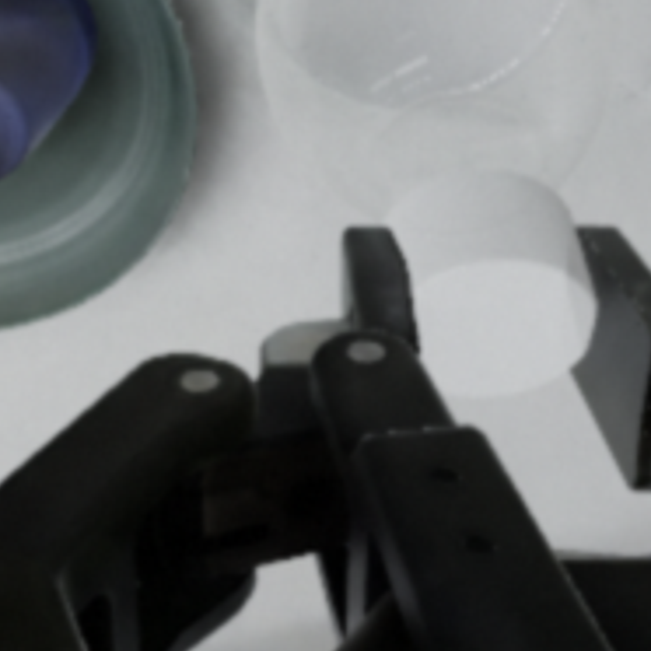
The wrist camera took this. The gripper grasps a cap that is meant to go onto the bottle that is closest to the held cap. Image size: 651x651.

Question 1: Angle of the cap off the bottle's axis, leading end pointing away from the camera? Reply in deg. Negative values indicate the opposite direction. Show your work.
If it were straight, the cap would be seen about 38° from end-on
It's seen about 46° from end-on
Its tail end leans 46 - 38 = 8° further from the camera, so its leading end points nearer to the camera
So: -8
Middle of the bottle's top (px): (463, 181)
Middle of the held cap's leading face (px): (474, 243)
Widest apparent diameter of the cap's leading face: 199 px
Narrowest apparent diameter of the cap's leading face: 137 px
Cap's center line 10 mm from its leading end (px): (484, 293)
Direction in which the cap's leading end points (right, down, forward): [0.00, -0.65, 0.76]
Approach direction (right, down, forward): [0.03, -0.54, 0.84]
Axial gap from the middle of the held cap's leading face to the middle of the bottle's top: 18.8 mm
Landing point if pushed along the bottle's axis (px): (459, 173)
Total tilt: 8°
